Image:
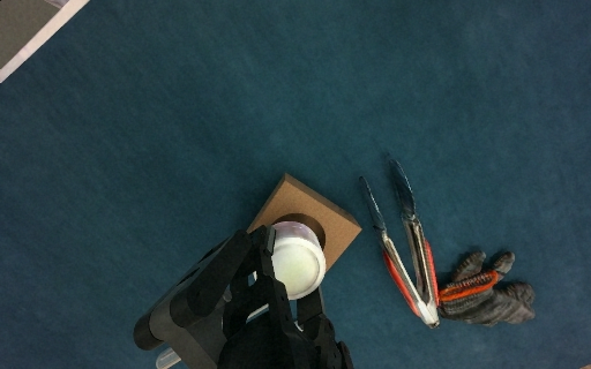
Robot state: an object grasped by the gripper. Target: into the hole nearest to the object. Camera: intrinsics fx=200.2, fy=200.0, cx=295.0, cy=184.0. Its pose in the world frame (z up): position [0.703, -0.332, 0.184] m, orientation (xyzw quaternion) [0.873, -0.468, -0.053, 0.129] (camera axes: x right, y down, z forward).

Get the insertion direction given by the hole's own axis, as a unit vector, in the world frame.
[0.00, 0.00, -1.00]
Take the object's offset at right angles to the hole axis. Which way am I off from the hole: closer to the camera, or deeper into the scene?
Deeper into the scene.
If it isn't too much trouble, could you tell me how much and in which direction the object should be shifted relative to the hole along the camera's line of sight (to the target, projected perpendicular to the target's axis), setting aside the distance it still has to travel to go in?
2.7 mm toward the camera
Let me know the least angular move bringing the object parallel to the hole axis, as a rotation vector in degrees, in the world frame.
[-2, -4, 0]
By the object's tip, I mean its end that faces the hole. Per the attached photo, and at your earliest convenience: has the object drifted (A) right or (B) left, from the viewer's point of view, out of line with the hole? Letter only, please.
B
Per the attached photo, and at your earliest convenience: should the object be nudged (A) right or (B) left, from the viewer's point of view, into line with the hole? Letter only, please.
A
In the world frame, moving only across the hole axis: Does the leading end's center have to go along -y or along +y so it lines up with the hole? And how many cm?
-y, 0.48 cm
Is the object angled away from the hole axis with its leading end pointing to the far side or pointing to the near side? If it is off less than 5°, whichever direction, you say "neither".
neither
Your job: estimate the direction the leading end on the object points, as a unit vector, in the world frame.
[-0.07, 0.03, -1.00]
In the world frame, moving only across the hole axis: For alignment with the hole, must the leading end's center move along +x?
Yes
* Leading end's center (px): [288, 249]
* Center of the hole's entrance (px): [295, 240]
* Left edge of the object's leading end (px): [256, 251]
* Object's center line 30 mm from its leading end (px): [290, 269]
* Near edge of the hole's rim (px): [295, 213]
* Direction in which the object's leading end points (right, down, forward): [-0.09, -0.23, 0.97]
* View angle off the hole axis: 32°
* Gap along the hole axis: 1.04 cm
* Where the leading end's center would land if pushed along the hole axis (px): [288, 243]
